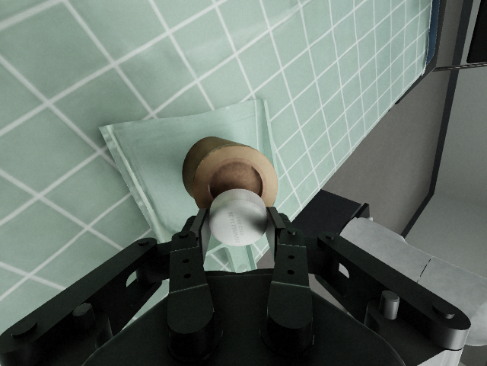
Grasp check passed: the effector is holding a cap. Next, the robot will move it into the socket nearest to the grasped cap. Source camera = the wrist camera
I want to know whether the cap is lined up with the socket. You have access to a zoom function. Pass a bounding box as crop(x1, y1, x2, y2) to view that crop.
crop(160, 120, 320, 280)
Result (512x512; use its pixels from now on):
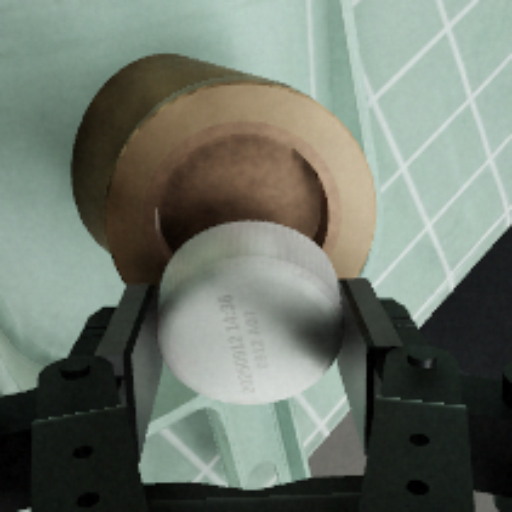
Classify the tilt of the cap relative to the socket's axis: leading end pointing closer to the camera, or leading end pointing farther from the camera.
closer
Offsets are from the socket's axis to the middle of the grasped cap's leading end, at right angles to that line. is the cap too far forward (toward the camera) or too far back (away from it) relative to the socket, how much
too far back, 14.1 mm
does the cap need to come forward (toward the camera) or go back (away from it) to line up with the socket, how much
forward, 14.1 mm
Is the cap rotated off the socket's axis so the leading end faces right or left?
right
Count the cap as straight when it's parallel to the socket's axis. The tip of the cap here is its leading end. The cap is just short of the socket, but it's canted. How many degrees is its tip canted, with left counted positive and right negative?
-6.9°
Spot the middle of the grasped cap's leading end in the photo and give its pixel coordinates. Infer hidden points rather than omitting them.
[249, 294]
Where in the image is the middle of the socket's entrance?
[243, 220]
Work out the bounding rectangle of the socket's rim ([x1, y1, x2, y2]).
[155, 134, 328, 300]
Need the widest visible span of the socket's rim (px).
174 px
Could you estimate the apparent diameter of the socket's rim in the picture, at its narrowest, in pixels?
165 px
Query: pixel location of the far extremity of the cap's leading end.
[267, 358]
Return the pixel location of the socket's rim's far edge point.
[261, 298]
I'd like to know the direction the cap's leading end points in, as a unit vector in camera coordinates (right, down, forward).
[-0.04, -0.52, 0.86]
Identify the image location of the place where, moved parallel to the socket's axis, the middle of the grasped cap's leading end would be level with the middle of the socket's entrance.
[245, 274]
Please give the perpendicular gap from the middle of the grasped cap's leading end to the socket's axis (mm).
14.4 mm
